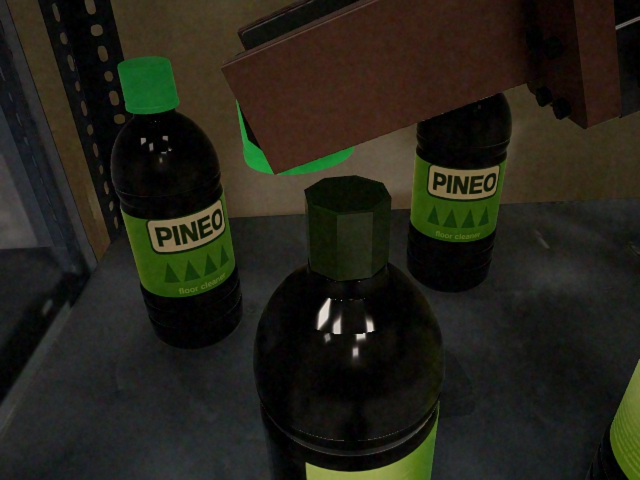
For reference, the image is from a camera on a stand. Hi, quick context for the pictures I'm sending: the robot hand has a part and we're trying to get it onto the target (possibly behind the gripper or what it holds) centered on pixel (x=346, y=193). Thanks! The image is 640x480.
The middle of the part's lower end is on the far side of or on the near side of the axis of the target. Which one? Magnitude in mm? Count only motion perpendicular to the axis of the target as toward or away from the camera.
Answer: 4.4 mm to the far side

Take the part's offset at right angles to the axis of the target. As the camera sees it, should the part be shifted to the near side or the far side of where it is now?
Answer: the near side

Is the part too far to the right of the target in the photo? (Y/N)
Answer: N

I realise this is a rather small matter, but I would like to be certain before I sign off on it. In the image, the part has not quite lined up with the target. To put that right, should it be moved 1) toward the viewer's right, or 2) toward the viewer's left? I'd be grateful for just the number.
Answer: 1

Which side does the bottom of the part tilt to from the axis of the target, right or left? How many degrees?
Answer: 3° right

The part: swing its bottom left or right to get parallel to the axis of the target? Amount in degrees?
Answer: 3° left
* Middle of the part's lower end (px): (299, 151)
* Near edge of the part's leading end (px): (298, 174)
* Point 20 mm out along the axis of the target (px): (345, 124)
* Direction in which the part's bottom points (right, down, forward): [0.10, 0.84, 0.54]
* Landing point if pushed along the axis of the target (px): (301, 188)
